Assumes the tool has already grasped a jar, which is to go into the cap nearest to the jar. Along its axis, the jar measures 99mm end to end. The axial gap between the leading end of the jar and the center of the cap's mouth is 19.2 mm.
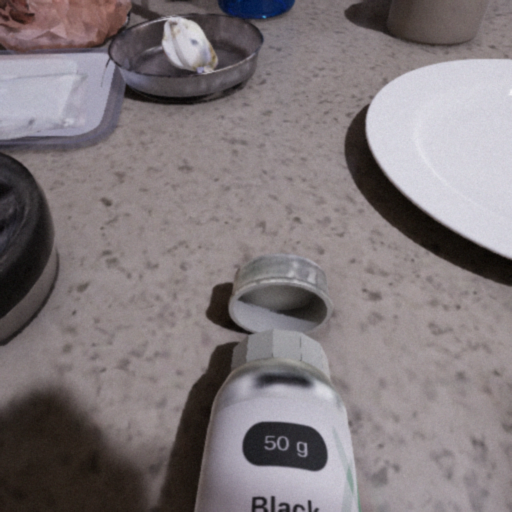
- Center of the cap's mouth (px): (279, 311)
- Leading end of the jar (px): (278, 361)
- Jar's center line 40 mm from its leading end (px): (278, 474)
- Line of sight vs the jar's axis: 53°
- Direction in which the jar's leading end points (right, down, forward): [0.05, -0.59, 0.80]
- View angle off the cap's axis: 57°
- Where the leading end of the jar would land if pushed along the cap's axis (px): (278, 318)

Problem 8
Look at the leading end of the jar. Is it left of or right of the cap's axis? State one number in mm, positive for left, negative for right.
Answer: +0.4

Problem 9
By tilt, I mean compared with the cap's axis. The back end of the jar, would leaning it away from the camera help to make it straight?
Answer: Yes

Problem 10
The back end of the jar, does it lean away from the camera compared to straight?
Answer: No

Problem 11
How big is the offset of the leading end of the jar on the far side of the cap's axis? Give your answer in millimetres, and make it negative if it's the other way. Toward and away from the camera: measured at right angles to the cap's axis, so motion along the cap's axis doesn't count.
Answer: +5.1
